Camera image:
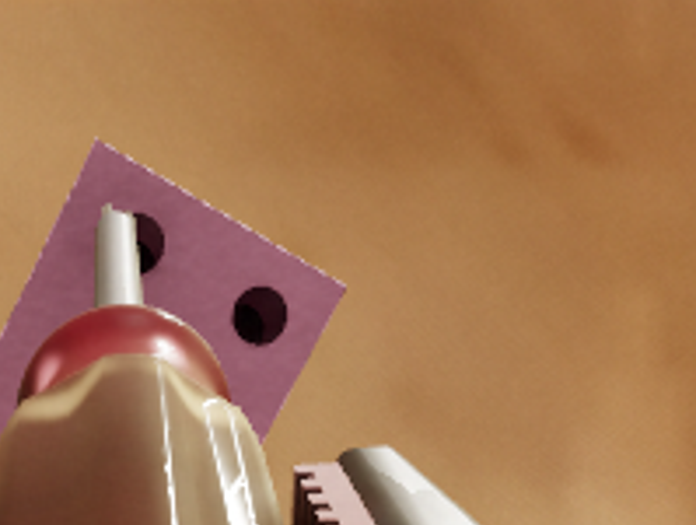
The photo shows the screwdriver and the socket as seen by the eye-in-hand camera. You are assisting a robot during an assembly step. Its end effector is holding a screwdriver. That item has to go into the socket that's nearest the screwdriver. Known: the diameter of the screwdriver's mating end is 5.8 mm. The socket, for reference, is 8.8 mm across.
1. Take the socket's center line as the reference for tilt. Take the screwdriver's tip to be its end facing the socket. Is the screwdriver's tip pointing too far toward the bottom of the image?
No
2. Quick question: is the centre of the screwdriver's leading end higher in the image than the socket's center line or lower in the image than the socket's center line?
Higher
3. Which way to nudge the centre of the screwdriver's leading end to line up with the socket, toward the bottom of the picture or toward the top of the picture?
Down
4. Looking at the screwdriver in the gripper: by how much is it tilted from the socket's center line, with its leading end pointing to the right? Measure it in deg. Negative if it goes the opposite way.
0
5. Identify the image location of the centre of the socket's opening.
(136, 243)
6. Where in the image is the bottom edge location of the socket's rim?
(136, 274)
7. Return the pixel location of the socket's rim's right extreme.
(165, 243)
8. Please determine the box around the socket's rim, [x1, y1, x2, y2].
[108, 212, 164, 274]
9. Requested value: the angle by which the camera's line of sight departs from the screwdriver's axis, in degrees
9
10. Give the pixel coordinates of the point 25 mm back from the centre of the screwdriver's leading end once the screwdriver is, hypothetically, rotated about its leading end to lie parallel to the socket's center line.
(116, 197)
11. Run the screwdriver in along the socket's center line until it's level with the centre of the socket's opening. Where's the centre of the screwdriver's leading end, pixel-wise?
(113, 233)
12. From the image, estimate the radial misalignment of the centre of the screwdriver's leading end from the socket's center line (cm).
0.39
